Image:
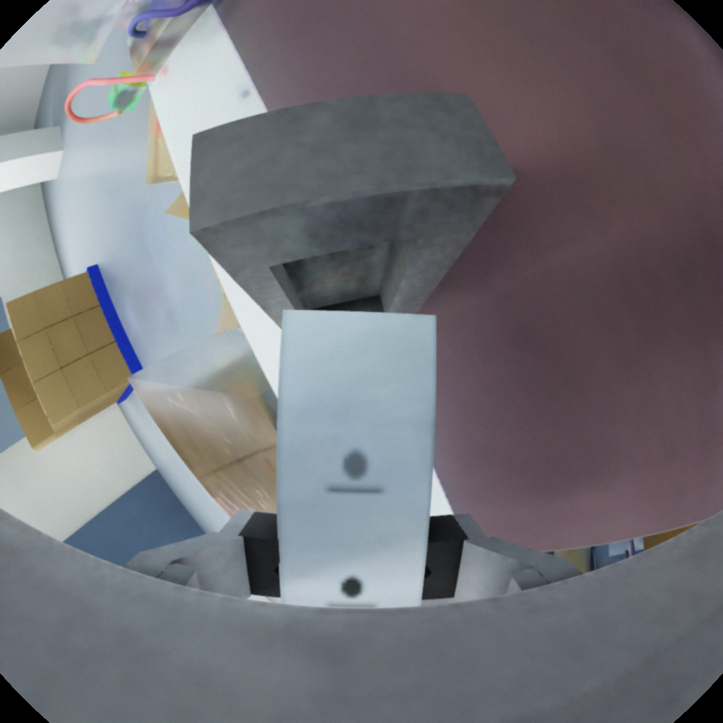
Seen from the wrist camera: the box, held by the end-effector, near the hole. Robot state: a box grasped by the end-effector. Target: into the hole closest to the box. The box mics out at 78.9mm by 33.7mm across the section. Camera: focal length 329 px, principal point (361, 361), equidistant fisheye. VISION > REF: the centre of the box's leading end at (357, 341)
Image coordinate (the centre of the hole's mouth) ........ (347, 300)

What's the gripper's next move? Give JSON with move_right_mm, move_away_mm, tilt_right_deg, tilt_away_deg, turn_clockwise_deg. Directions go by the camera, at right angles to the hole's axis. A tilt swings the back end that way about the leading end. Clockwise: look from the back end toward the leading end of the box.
{"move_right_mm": -0.1, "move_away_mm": 2.1, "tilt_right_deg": 14, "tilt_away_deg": 0, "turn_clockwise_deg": 0}
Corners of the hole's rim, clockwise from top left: (268, 267), (420, 237), (385, 318), (310, 334)
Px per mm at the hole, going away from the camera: 0.8
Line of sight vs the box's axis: 80°
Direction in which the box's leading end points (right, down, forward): [0.03, -0.99, 0.11]
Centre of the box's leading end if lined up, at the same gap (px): (356, 342)
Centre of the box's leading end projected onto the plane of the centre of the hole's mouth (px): (347, 299)
